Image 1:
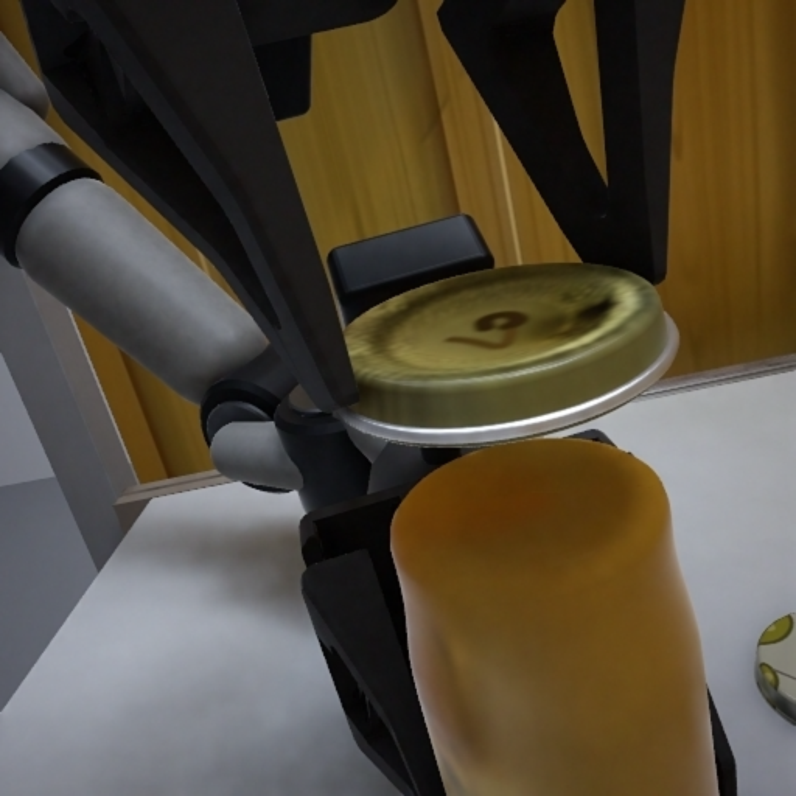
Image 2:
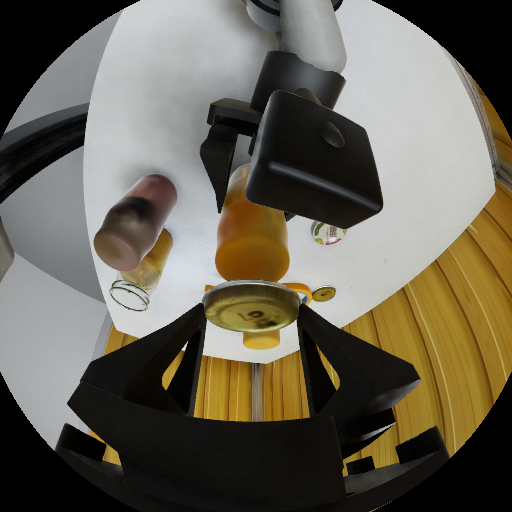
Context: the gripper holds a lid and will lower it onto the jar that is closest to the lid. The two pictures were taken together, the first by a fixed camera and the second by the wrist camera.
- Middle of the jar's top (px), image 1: [519, 492]
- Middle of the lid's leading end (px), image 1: [497, 364]
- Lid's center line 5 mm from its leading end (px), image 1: [492, 337]
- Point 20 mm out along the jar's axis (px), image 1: [500, 394]
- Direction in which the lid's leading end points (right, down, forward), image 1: [0.21, 0.89, 0.41]
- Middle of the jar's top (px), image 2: [252, 269]
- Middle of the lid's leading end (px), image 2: [251, 304]
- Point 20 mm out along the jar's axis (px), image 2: [252, 294]
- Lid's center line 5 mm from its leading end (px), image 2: [251, 312]
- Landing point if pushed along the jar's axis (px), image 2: [251, 271]
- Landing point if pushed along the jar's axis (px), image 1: [524, 497]
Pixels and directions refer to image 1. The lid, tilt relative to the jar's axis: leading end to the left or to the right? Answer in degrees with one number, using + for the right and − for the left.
-1
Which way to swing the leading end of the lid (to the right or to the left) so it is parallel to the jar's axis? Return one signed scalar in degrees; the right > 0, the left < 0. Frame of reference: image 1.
1
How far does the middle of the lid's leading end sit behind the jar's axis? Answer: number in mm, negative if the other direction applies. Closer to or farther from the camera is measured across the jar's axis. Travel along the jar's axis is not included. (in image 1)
-2.2
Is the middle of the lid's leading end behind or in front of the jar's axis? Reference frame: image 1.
In front
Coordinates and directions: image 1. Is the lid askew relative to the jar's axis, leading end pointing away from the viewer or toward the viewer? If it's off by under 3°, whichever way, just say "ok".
Away
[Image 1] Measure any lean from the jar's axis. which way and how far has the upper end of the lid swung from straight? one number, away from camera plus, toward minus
-4°
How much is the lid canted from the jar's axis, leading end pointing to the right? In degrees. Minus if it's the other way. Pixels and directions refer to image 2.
1
